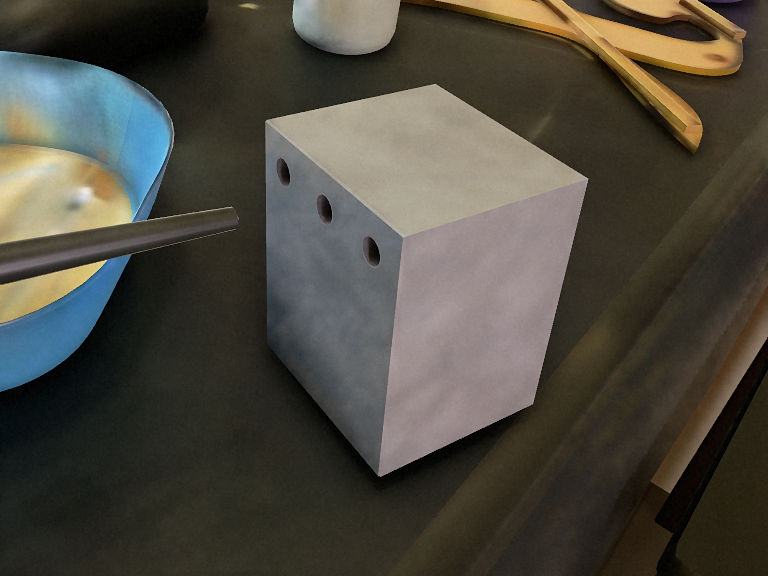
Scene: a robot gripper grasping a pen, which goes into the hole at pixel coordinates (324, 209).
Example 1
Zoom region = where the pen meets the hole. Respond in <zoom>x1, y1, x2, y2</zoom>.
<zoom>0, 10, 400, 410</zoom>
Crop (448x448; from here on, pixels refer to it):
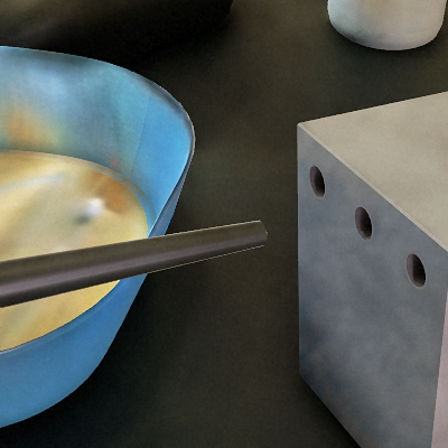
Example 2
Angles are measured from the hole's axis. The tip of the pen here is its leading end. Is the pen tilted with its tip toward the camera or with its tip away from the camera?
It's tilted 3° with its tip away from the camera.
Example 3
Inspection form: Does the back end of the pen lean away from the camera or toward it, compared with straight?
The back end leans 3° toward the camera.
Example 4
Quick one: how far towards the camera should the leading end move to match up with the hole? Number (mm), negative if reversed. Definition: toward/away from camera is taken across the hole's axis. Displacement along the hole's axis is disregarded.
-7.3
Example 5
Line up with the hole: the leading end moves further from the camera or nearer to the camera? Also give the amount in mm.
Further, 7.3 mm
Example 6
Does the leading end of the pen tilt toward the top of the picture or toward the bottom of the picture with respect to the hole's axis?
Down
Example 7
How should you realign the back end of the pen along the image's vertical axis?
Tilt it down
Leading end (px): (266, 232)
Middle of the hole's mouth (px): (363, 223)
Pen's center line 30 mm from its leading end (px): (71, 270)
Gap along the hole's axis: 20.4 mm
